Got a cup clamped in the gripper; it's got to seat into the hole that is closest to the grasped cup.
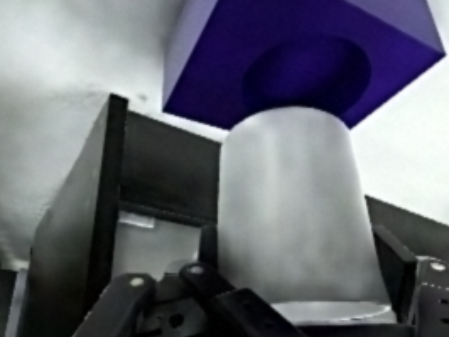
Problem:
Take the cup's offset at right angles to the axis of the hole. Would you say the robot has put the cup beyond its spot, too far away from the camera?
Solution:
Yes
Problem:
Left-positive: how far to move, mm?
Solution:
-13.3 mm
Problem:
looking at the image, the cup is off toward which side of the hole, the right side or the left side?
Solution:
the left side
